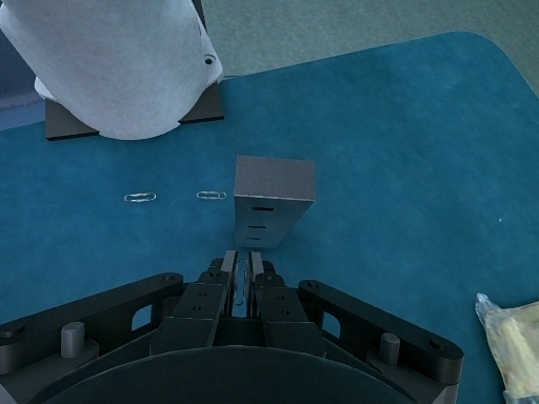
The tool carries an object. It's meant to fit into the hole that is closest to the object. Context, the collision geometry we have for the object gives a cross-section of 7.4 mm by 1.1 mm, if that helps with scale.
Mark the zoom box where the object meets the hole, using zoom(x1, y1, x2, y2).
zoom(200, 200, 320, 320)
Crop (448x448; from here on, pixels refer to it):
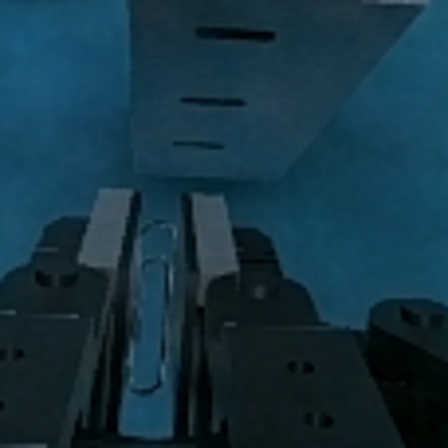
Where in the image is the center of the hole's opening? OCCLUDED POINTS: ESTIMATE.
(213, 101)
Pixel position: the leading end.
(158, 220)
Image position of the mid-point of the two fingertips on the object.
(156, 269)
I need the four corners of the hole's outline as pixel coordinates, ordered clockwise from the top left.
(179, 96), (248, 100), (245, 107), (178, 103)
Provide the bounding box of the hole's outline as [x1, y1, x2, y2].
[178, 96, 248, 107]
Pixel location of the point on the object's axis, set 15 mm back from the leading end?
(152, 310)
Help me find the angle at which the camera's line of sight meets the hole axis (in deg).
77
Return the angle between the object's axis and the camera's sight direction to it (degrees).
69
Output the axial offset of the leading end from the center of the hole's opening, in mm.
20.7
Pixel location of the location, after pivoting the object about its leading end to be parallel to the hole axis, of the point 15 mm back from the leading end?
(153, 314)
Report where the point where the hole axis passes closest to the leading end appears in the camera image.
(207, 223)
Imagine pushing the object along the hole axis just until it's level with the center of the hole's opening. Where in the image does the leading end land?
(166, 99)
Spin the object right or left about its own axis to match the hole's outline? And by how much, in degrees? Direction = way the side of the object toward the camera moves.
Hard to tell from this view: probably between 2° left and 39° right. A closer look or another angle would help.
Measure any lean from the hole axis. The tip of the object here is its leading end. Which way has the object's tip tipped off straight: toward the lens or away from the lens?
Away from the lens, by 15°.
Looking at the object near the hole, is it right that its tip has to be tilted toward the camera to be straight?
Yes
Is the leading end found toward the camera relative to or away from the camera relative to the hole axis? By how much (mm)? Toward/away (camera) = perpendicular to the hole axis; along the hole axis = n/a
Can't tell exactly from this view: somewhere between 2.0 mm toward and 11.0 mm away. A closer look or another angle would help.
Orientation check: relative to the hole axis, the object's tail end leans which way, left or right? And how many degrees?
0°
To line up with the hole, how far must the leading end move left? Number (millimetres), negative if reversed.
-8.0
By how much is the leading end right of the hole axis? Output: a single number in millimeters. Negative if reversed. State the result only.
-8.0
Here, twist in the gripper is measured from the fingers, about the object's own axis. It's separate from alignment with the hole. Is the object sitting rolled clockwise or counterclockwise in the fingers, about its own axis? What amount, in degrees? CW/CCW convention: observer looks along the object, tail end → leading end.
Hard to tell from this view: somewhere between 1° clockwise and 40° counterclockwise. A closer look or another angle would help.
